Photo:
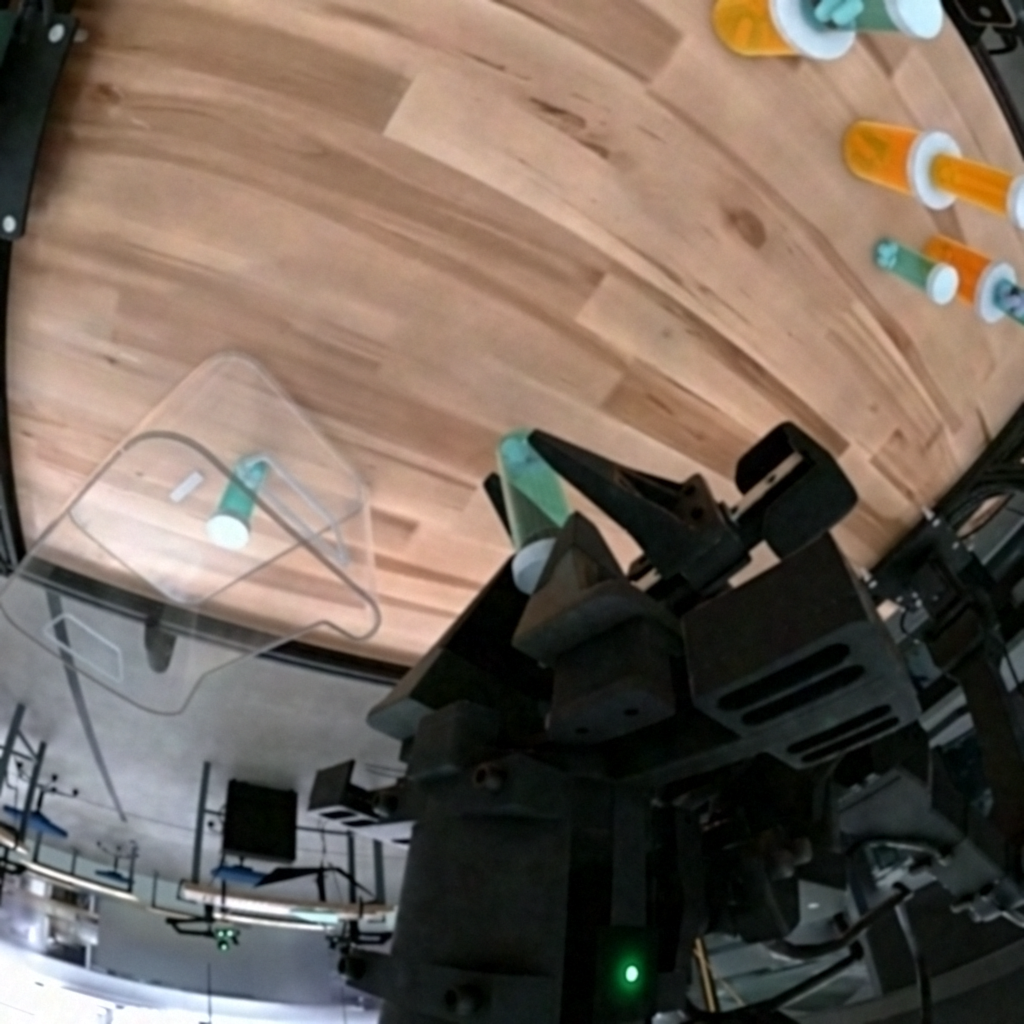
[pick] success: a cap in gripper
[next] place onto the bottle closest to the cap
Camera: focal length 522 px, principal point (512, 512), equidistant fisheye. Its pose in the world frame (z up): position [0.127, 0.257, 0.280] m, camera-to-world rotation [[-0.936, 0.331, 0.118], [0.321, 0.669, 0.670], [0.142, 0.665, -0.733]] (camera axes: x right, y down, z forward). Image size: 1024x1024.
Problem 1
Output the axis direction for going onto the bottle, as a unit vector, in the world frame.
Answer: [0.00, 0.00, -1.00]
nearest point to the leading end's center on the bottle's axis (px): (551, 555)
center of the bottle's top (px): (549, 550)
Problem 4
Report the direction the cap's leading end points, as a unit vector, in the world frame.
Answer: [-0.08, -0.13, -0.99]
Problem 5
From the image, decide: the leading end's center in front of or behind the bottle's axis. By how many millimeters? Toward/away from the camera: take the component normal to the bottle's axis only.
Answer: behind, 3 mm
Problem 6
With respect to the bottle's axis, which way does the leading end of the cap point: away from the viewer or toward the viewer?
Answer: toward
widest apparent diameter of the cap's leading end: 77 px
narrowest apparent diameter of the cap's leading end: 42 px
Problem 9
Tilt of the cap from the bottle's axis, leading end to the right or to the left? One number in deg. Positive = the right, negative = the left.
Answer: 4
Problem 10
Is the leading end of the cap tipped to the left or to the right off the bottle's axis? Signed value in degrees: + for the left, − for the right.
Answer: -4
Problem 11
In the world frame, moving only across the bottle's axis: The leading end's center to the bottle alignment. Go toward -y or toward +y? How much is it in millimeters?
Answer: -y, 2 mm
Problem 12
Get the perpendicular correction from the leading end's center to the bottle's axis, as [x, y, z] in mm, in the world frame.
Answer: [-0.7, -2.5, 0.0]
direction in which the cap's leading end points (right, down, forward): [-0.11, -0.77, 0.63]
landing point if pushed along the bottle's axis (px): (549, 555)
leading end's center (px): (551, 560)
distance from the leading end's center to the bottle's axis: 3 mm
